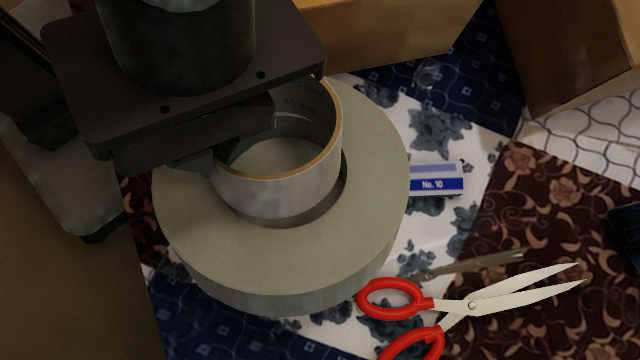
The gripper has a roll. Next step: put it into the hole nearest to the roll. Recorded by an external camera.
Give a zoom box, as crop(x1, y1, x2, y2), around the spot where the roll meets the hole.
crop(150, 60, 380, 290)
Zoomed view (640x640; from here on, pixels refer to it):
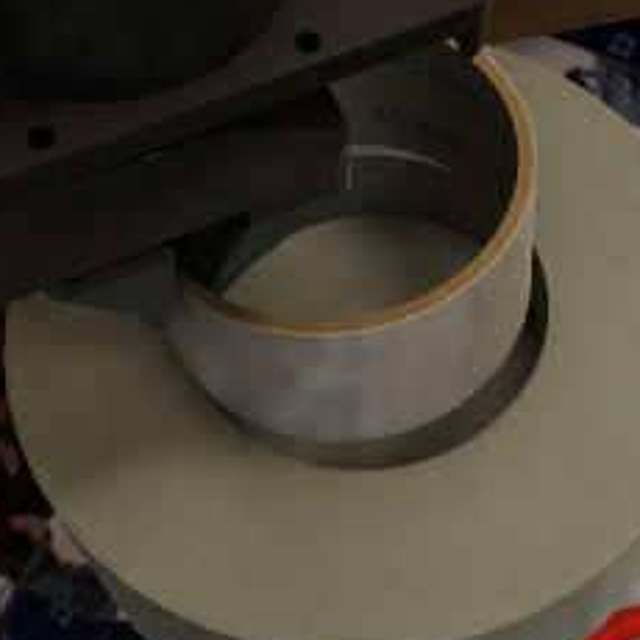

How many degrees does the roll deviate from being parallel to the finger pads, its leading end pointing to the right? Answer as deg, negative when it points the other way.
+4

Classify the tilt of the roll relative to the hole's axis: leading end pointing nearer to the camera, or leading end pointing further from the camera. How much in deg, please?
Nearer, 1°

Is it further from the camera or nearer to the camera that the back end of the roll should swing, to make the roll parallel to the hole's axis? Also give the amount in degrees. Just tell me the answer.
Nearer, 1°

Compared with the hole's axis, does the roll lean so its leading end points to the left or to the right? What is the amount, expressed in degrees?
Right, 1°

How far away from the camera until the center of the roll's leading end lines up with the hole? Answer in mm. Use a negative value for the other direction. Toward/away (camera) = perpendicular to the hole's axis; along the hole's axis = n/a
-2.8

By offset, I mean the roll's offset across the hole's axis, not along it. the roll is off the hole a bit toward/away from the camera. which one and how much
away, 2.8 mm
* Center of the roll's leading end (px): [348, 277]
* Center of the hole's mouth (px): [366, 303]
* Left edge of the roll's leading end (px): [166, 300]
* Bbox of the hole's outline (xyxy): [182, 155, 548, 469]
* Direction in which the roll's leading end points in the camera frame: [0.01, 0.50, 0.86]
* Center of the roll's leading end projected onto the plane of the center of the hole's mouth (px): [350, 294]
